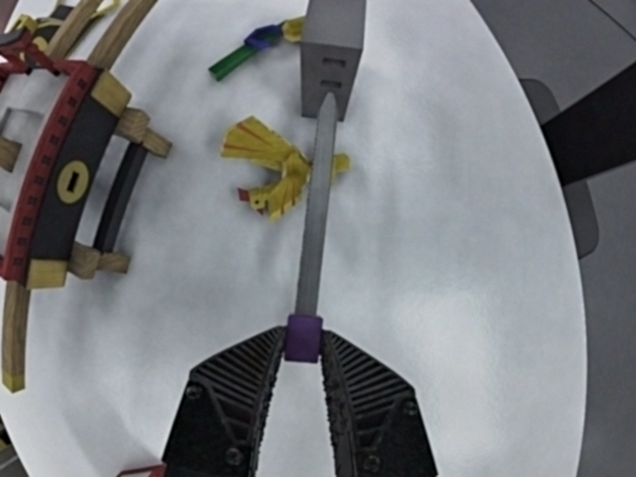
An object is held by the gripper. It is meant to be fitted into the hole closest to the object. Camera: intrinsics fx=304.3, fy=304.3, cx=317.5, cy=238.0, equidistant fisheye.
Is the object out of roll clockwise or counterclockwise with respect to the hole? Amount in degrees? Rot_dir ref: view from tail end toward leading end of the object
clockwise, 5°

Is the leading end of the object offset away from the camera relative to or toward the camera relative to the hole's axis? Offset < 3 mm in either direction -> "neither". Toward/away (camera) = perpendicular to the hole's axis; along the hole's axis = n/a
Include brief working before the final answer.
Leading end at (330, 94), hole at (330, 84)
Gap along the axis ≈ 4.1 mm
Pushed straight in, it lands at (330, 88)
Its miss has a component of 3.9 px away from the camera
Scale that way ≈ 1.0 px/mm
Offset = 3.9 / 1.0 = 3.9 mm
So: away

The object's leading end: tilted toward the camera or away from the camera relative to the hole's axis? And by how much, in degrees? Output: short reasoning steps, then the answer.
If it were straight, the object would be seen about 58° from end-on
It's seen about 55° from end-on
Its tail end leans 58 - 55 = 3° toward the camera, so its leading end points away from the camera
So: away, 3°
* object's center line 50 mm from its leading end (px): (320, 179)
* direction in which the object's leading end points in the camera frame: [0.11, -0.98, 0.13]
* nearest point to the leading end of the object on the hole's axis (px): (330, 90)
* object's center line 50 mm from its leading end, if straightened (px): (319, 180)
